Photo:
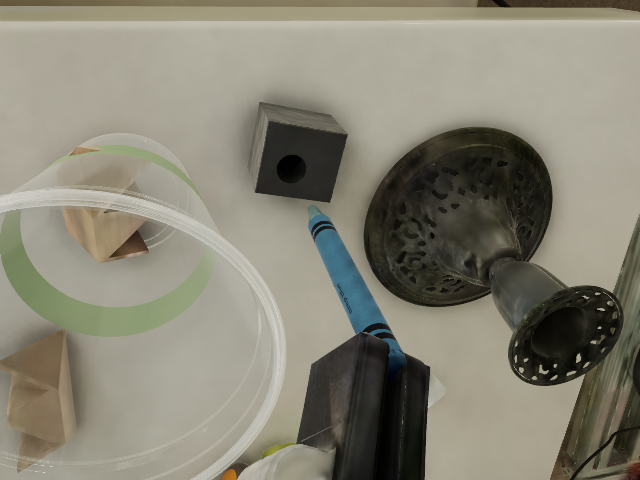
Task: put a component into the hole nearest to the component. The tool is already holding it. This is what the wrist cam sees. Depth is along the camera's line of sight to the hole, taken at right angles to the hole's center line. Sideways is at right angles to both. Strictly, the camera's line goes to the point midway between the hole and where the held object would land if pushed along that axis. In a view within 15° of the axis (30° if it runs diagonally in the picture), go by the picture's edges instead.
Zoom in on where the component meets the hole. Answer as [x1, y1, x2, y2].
[240, 120, 370, 250]
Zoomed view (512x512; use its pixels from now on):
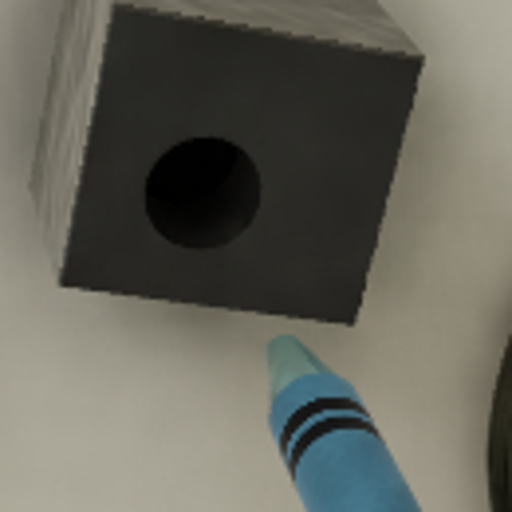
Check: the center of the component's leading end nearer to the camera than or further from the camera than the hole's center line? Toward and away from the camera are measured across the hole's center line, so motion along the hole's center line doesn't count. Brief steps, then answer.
Leading end at (282, 349), hole at (203, 194)
Gap along the axis ≈ 22.5 mm
Pushed straight in, it lands at (234, 251)
Its miss has a component of 65.4 px further from the camera
Scale that way ≈ 9.76 px/mm
Offset = 65.4 / 9.76 = 6.7 mm
So: Further
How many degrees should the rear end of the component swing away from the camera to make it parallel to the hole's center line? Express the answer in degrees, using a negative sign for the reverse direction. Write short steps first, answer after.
Leading end at (282, 349)
20 mm back along its center line: (336, 458)
If it were straight, that would be at (334, 456)
The difference has a component of 2.3 px further from the camera
At about 10.99 px/mm, that's 2.3 / 10.99 = 0.2 mm
Its rear end leans asin(0.2 / 20) = 1° that way, so its leading end points nearer to the camera
So: -1
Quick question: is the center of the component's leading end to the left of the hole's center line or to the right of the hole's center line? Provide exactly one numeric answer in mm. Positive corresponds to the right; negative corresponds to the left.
0.3
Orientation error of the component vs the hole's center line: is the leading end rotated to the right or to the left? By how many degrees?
0 degrees
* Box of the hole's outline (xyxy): [144, 137, 261, 249]
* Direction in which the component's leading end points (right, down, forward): [-0.22, -0.47, 0.85]
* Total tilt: 1 degree
